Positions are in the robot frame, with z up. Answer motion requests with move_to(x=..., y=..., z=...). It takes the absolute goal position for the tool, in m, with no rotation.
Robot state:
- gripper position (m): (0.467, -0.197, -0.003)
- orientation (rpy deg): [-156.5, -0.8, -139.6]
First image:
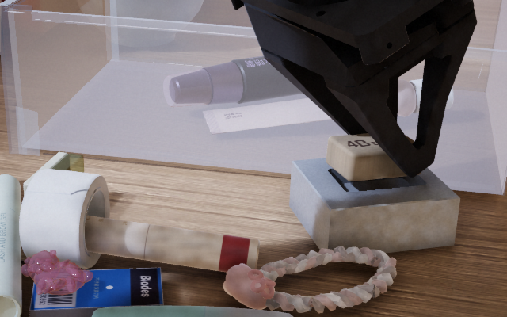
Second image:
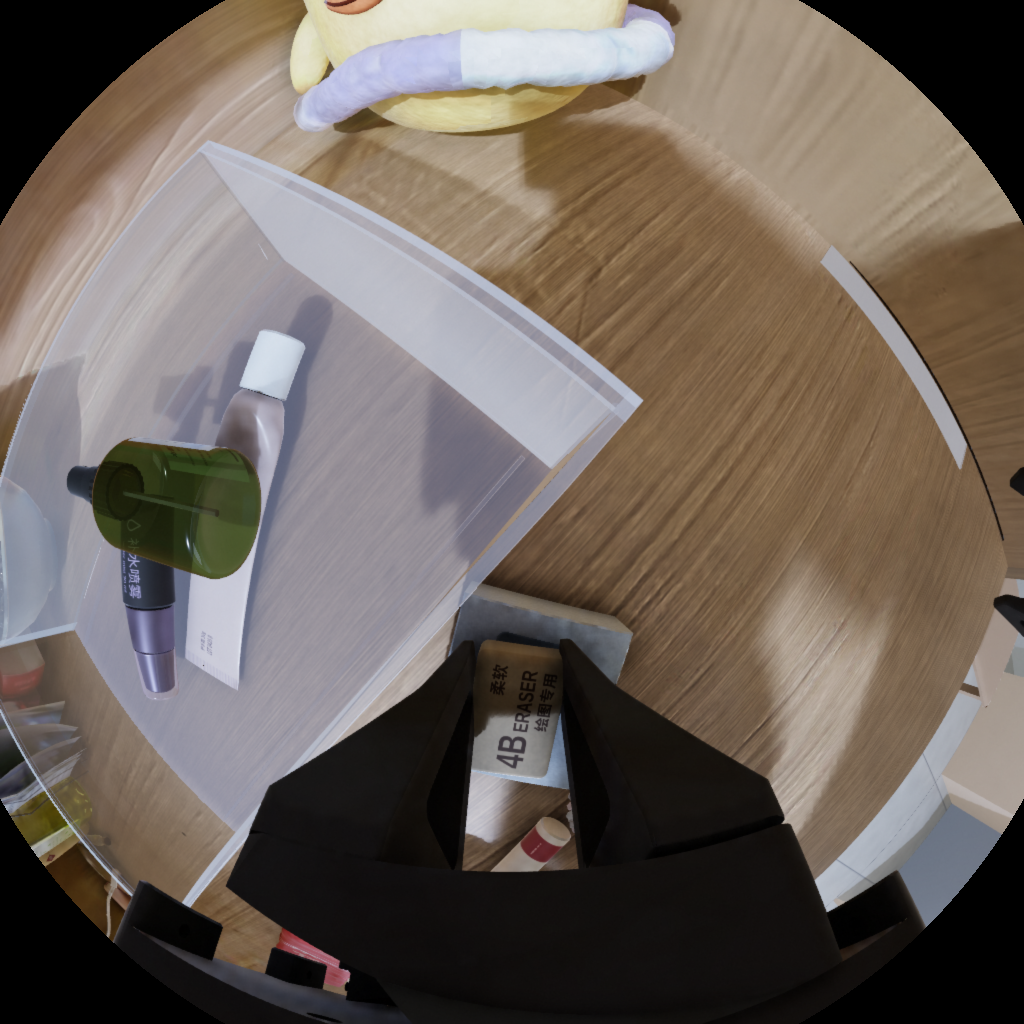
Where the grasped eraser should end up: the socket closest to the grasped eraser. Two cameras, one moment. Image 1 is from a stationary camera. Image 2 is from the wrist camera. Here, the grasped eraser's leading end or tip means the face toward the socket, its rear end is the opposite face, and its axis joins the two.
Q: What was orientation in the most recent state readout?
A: [-156.5, -0.8, -139.6]
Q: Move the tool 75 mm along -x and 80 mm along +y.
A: move_to(x=0.392, y=-0.117, z=-0.003)
